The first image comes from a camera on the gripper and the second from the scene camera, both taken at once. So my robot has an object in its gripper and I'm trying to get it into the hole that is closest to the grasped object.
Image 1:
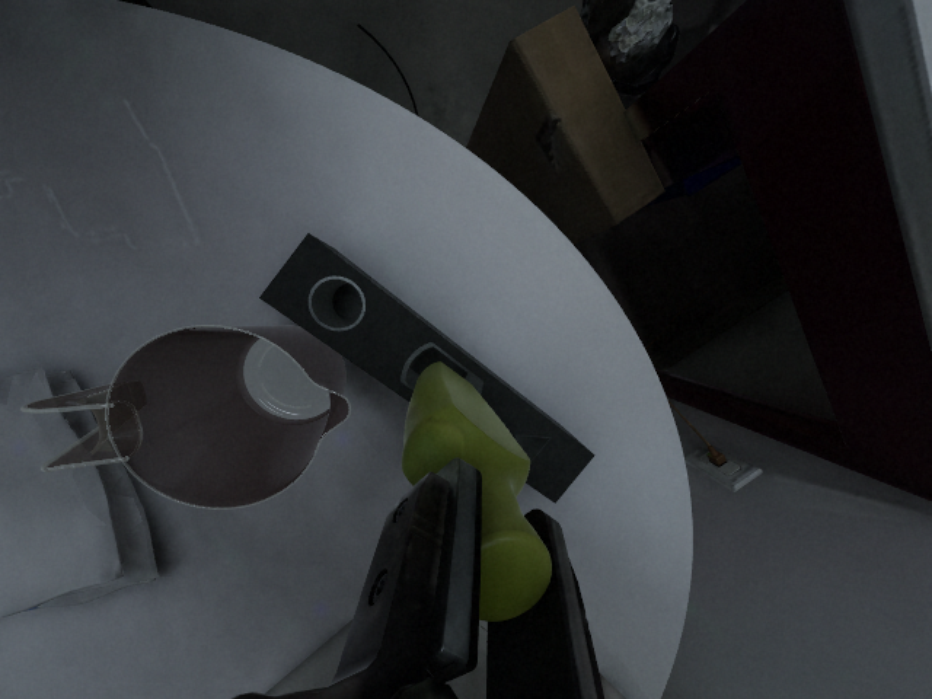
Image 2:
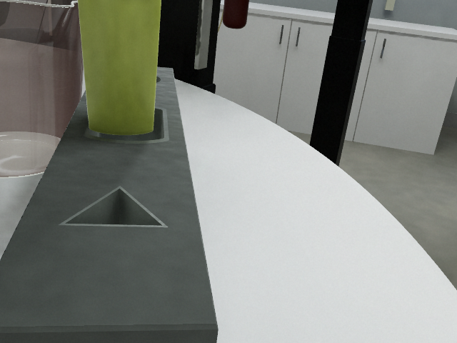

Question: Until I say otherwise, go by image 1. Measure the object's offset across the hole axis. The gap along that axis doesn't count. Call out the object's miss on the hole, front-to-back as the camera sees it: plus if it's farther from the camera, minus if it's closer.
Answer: +3.7 mm
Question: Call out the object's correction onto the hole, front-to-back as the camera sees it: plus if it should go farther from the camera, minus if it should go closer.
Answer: -3.7 mm
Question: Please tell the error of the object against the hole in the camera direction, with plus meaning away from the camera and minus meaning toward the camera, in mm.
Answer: +3.7 mm
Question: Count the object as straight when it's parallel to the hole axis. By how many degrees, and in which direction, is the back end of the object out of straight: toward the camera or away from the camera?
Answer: 2.6°, away from the camera
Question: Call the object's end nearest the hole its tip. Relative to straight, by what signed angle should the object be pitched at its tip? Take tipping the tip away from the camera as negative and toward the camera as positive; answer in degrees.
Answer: -2.6°
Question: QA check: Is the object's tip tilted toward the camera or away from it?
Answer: The tip is tilted 2.6° toward the camera.
